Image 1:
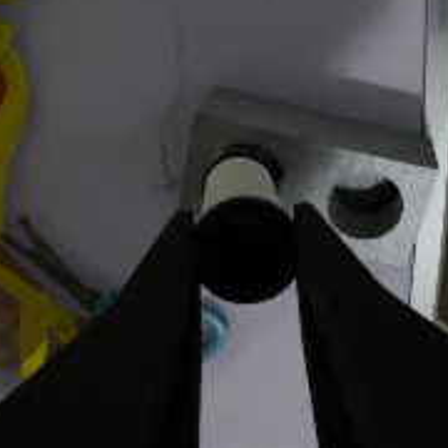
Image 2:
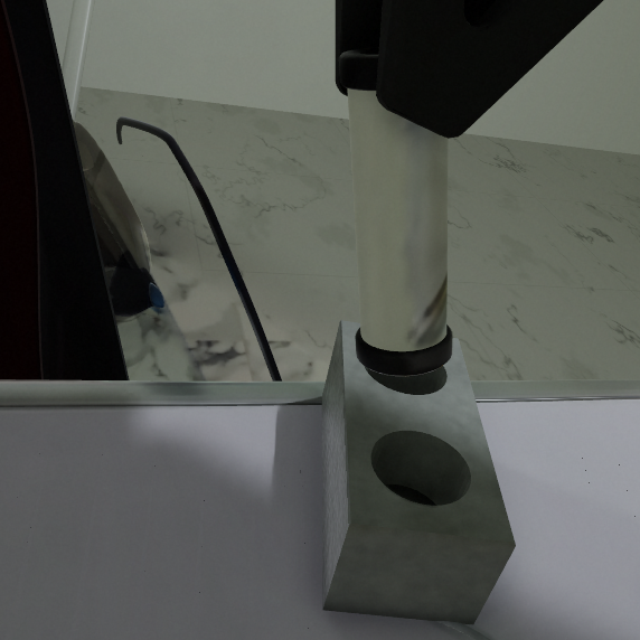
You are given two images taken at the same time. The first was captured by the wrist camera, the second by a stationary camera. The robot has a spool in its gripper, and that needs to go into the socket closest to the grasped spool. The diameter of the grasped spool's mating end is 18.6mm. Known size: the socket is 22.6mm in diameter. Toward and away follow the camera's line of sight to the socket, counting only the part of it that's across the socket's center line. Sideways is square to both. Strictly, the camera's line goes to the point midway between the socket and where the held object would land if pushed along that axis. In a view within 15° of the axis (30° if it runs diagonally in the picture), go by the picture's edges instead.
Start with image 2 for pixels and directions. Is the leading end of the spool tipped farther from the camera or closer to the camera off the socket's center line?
Closer
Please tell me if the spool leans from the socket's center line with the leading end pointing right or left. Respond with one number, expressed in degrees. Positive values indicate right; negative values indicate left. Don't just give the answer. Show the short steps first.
Leading end at (404, 353)
30 mm back along its center line: (401, 201)
If it were straight, that would be at (448, 212)
The difference has a component of 49.3 px left
At about 5.83 px/mm, that's 49.3 / 5.83 = 8.5 mm
Its tail end leans asin(8.5 / 30) = 16° that way, so its leading end points right
So: +16
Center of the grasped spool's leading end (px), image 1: (239, 185)
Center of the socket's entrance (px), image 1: (246, 178)
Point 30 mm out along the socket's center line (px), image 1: (224, 225)
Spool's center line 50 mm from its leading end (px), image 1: (237, 246)
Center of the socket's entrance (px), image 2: (421, 465)
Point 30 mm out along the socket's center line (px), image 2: (462, 356)
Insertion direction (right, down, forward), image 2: [-0.20, 0.78, 0.59]
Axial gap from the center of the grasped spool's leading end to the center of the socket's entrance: 27.7 mm
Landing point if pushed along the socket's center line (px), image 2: (372, 455)
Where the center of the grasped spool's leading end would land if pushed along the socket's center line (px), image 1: (258, 146)
